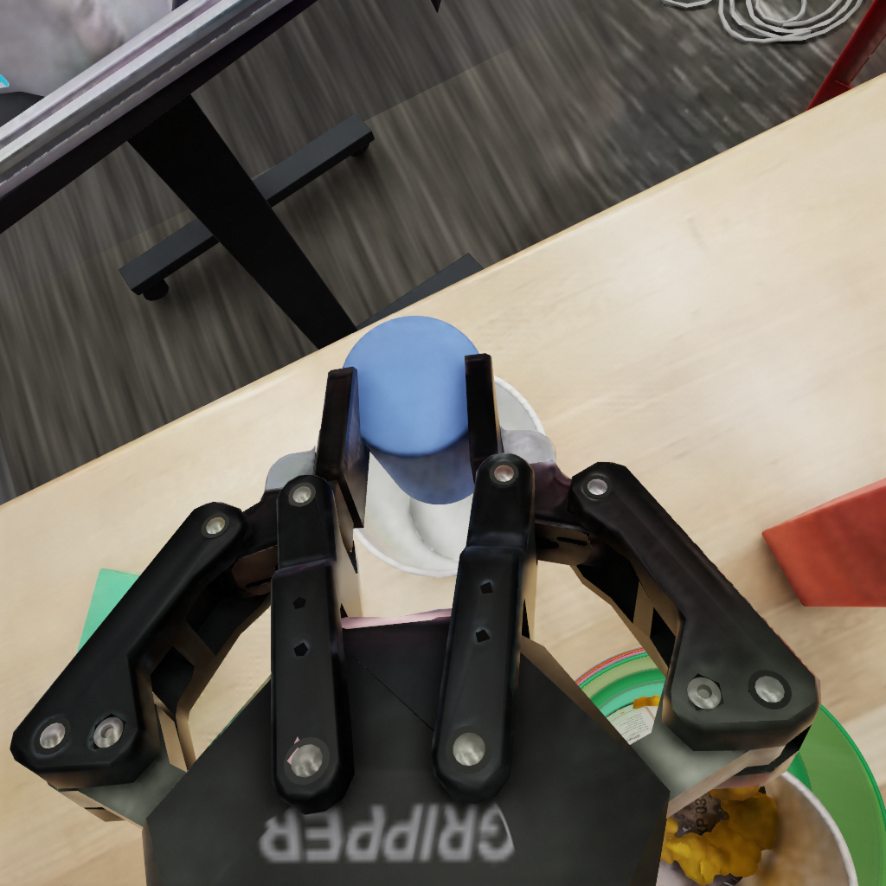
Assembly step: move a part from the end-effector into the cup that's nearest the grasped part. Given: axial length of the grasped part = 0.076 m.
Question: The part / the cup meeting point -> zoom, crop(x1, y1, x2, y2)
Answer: crop(290, 270, 680, 660)
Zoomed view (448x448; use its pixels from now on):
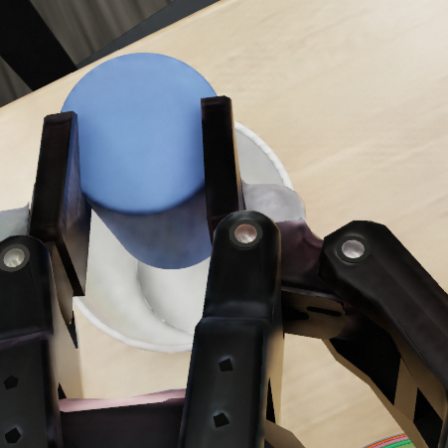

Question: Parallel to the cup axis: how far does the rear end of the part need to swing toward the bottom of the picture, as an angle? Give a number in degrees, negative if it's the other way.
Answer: 1

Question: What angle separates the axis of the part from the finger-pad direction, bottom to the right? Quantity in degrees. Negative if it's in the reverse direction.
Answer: -1

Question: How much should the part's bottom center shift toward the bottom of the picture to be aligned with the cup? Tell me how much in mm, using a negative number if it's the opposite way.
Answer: 4.1

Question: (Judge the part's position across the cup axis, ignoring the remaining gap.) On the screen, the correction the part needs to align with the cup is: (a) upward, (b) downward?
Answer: (b) downward

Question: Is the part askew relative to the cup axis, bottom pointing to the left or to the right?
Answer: left

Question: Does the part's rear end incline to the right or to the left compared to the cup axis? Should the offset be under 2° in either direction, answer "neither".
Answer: right
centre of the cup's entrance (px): (173, 226)
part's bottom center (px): (172, 209)
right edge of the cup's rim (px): (292, 222)
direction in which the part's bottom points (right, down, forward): [0.09, 0.24, 0.97]

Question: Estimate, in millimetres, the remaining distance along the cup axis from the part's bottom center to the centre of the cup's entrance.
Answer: Unclear from nearly end-on: about 0 to 11 mm. A look from the side would help.
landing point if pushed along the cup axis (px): (176, 213)
